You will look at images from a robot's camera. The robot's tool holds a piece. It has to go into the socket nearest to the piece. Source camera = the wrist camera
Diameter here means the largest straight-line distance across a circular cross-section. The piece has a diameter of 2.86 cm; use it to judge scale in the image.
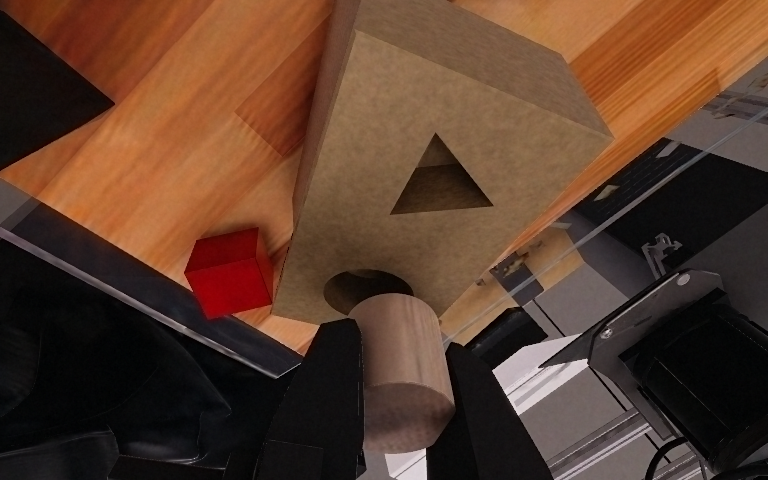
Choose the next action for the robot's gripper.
Tilt the piece's rear end 3° left and 16° farther from the camera, pivoting on its leading end. Move the piece 7.8 mm left and 0.6 mm farther from the camera. Then slide it straight in.
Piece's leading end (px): (391, 328)
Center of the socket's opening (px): (368, 296)
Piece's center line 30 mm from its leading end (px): (396, 421)
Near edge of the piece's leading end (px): (394, 292)
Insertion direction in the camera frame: [0.05, -0.74, 0.67]
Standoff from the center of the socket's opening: 11.3 mm
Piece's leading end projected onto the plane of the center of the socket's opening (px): (392, 297)
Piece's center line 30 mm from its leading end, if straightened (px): (387, 436)
